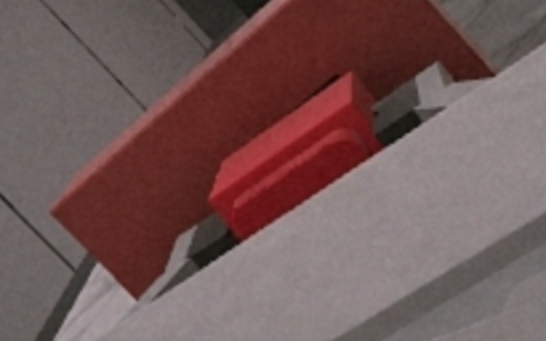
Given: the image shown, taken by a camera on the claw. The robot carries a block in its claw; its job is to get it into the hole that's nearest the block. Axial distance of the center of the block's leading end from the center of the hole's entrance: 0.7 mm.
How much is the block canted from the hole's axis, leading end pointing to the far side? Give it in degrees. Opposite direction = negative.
0
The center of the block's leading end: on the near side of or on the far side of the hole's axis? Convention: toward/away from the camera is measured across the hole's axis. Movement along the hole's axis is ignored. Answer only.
Near side
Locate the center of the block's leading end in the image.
(335, 179)
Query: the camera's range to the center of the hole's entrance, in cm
18.1 cm
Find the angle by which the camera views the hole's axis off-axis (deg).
23
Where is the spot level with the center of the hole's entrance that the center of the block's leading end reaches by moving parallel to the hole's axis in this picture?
(335, 177)
